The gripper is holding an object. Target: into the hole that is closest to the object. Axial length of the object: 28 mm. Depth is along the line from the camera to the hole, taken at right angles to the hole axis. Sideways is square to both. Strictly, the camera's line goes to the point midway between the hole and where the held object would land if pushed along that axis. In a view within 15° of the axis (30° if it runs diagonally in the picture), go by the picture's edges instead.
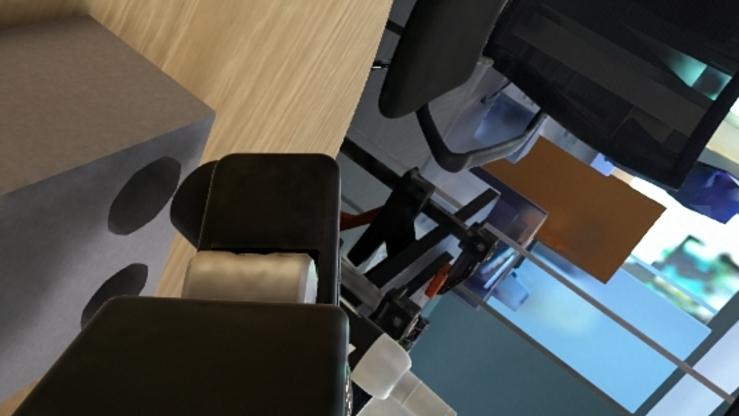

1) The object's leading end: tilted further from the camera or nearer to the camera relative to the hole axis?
Further
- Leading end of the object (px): (202, 195)
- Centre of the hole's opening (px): (145, 196)
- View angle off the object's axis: 56 degrees
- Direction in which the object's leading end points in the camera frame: [-0.70, -0.49, 0.52]
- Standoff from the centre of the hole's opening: 9.5 mm
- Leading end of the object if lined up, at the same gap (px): (178, 225)
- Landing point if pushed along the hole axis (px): (168, 167)
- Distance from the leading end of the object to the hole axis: 7.2 mm
